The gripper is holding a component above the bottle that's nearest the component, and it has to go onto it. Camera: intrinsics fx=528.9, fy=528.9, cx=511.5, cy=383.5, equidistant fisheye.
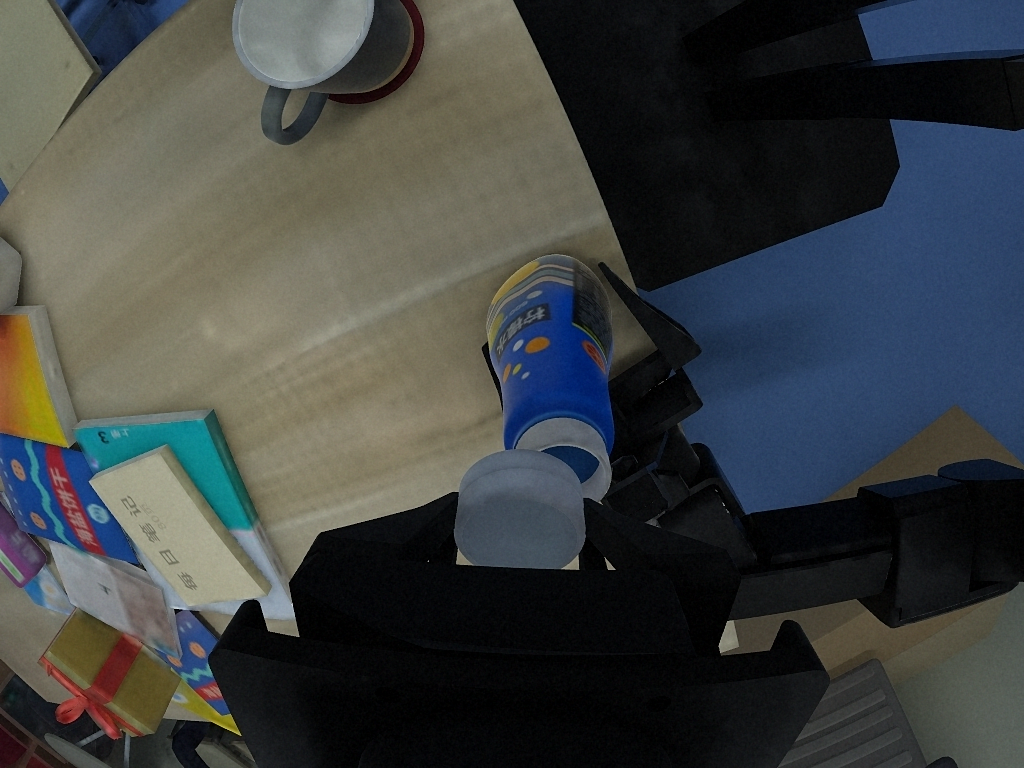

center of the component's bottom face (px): (520, 496)
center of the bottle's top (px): (562, 481)
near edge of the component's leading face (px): (517, 447)
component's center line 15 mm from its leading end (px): (519, 528)
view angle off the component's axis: 43°
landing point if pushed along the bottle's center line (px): (521, 476)
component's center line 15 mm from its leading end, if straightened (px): (519, 525)
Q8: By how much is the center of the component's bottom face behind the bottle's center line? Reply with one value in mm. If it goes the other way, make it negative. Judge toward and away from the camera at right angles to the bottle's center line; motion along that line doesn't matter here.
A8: -2.8
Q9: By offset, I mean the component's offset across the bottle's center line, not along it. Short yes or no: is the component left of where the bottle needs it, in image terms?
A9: Yes
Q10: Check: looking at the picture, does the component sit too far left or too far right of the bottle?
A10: Too far left
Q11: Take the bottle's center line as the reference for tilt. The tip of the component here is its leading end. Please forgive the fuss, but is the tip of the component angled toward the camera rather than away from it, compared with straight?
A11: Yes
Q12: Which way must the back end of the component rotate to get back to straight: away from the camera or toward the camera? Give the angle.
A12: Toward the camera, 5°
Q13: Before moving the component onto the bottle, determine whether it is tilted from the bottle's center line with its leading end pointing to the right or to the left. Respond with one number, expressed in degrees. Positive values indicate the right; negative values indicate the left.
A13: 0
